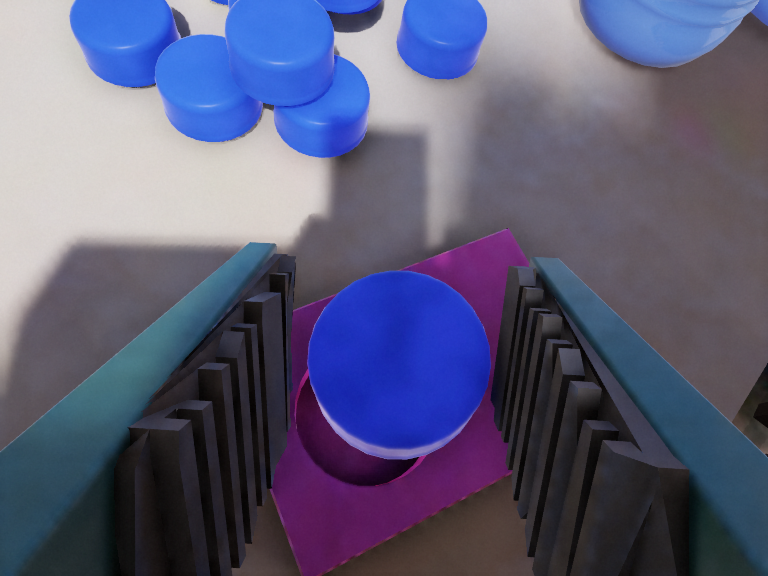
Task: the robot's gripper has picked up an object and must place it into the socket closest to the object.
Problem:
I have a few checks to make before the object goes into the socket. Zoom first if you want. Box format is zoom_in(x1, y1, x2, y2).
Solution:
zoom_in(250, 216, 610, 576)
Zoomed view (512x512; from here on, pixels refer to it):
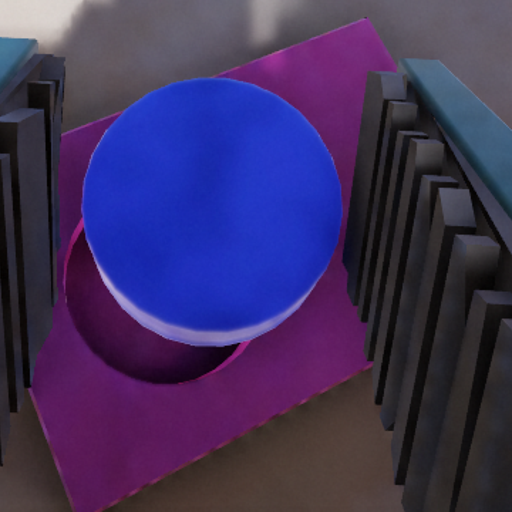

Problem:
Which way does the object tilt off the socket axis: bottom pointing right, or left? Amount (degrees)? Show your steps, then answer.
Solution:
Bottom at (209, 222)
10 mm back along its center line: (211, 201)
If it were straight, that would be at (223, 203)
The difference has a component of 11.4 px left
At about 8.92 px/mm, that's 11.4 / 8.92 = 1.3 mm
Its top leans asin(1.3 / 10) = 7° that way, so its bottom points right
Answer: 7° right

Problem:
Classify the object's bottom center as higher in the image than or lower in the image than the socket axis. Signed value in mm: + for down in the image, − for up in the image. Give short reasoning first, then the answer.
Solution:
Bottom at (209, 222), socket at (168, 273)
Gap along the axis ≈ 26.9 mm
Pushed straight in, it lands at (183, 259)
Its miss has a component of 14.2 px up in the image
Scale that way ≈ 6.46 px/mm
Offset = 14.2 / 6.46 = 2.2 mm
Answer: -2.2

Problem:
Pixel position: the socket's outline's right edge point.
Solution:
(270, 275)

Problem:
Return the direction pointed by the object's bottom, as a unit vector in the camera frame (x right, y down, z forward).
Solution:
[0.00, 0.39, 0.92]

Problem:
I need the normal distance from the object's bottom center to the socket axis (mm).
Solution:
3.2
